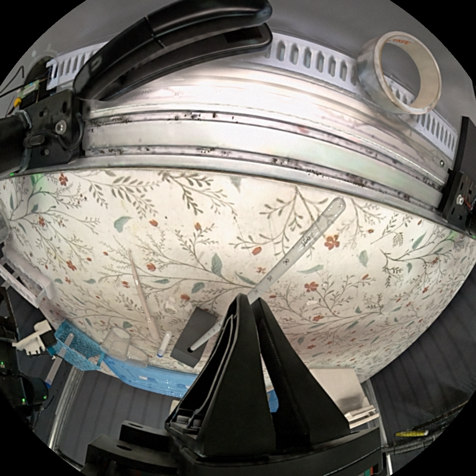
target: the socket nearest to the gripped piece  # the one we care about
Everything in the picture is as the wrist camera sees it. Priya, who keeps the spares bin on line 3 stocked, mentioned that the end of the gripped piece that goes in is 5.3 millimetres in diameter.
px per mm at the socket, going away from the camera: 0.8
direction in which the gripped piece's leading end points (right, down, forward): [-0.42, 0.66, 0.63]
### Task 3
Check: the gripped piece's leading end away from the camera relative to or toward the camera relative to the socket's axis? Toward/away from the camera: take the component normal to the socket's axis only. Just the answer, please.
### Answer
away
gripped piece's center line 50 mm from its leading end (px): (205, 337)
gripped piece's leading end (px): (192, 348)
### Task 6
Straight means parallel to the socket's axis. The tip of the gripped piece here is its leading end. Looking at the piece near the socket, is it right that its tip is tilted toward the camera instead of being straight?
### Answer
No
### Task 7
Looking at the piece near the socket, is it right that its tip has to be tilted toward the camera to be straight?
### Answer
Yes
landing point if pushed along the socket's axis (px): (192, 348)
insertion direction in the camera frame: [-0.41, 0.79, 0.46]
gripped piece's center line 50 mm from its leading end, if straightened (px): (205, 327)
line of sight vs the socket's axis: 26.7 degrees
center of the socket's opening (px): (190, 350)
